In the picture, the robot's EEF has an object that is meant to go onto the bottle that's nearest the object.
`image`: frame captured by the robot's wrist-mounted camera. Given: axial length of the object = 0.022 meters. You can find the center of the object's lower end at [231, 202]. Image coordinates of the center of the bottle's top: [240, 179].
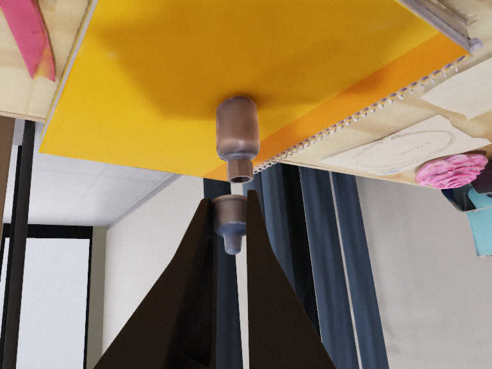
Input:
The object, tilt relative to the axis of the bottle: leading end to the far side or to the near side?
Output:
far side
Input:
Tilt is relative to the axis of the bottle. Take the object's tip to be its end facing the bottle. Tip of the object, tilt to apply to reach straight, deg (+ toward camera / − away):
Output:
12°
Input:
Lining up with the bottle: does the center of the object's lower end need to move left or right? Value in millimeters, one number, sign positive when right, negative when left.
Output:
4.7
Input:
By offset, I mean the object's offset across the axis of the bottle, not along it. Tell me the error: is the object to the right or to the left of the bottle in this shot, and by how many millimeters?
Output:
To the left, 4.7 millimeters
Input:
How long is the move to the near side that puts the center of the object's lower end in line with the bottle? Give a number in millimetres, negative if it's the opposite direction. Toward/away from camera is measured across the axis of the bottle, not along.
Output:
-15.6
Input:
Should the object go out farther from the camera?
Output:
Yes
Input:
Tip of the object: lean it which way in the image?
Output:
Left
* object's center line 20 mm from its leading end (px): [232, 248]
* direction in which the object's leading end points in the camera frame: [-0.04, -0.87, 0.49]
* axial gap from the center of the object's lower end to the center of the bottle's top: 15.0 mm
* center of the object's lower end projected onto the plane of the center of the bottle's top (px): [229, 169]
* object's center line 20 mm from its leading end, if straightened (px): [235, 250]
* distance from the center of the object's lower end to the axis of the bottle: 16.3 mm
